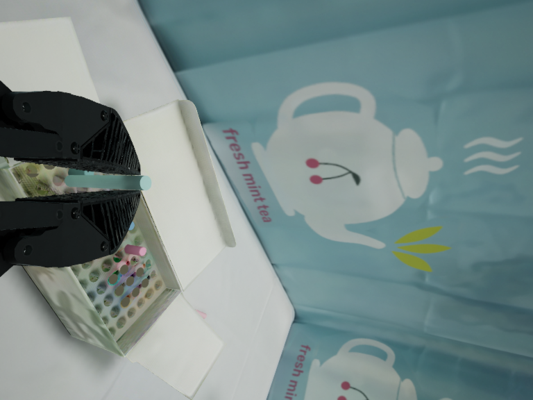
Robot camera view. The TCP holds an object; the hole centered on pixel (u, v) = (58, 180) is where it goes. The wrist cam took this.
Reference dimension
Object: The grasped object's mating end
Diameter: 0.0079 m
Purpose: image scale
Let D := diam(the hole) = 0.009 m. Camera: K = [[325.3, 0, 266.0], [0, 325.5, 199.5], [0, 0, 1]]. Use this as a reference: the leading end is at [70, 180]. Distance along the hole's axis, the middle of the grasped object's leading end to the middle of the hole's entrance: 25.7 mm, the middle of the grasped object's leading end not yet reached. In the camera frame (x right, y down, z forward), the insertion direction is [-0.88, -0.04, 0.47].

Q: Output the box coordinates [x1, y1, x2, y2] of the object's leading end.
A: [64, 175, 75, 186]
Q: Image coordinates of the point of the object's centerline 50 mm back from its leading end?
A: [121, 182]
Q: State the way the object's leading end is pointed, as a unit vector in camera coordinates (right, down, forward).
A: [-0.89, -0.04, 0.45]
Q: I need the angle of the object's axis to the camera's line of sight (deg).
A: 32°
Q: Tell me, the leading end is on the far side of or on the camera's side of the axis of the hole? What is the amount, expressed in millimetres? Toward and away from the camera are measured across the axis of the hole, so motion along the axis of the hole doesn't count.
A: camera's side, 7.3 mm
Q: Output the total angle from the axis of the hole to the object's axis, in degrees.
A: 1°
